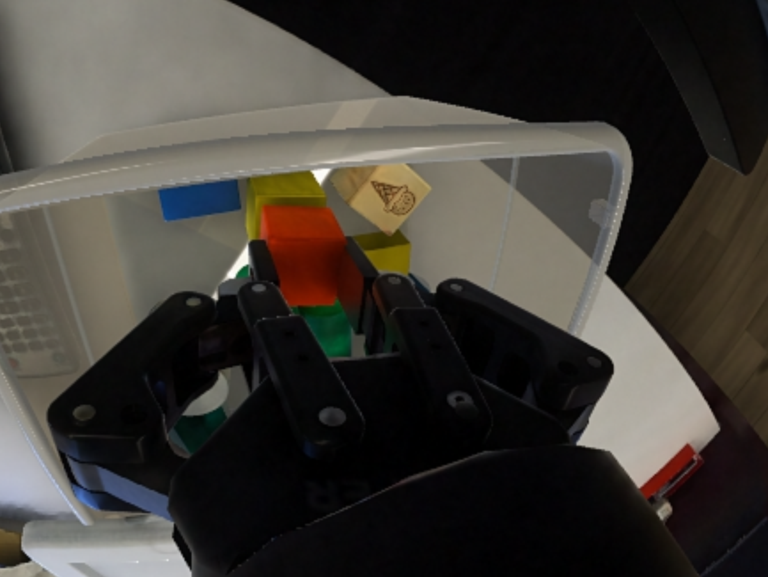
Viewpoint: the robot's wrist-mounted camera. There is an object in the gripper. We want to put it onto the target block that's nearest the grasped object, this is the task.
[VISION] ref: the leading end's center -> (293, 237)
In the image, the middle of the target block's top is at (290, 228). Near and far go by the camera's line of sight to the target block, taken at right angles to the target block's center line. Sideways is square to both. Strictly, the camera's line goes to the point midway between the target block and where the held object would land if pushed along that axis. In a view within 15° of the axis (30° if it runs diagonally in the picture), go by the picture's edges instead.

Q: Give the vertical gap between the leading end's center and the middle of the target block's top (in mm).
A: 4.2

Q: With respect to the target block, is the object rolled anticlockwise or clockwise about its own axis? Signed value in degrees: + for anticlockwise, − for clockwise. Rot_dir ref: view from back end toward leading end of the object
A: -2

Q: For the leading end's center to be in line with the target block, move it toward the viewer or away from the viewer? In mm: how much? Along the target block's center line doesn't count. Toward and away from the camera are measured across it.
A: 2.2 mm toward

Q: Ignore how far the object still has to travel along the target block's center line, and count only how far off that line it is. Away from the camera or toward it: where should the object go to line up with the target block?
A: Toward it

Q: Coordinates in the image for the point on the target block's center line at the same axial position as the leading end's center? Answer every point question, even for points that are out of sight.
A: (292, 232)

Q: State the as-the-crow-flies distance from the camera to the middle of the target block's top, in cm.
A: 19.3 cm

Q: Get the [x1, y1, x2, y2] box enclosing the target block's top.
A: [253, 195, 328, 259]

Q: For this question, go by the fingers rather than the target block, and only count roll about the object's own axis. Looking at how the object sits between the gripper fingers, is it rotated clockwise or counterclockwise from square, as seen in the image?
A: Clockwise

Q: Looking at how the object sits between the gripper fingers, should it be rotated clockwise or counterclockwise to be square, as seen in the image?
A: Counterclockwise

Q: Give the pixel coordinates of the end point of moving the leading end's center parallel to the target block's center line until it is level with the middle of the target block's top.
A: (291, 232)

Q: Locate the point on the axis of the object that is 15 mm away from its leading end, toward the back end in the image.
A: (300, 256)
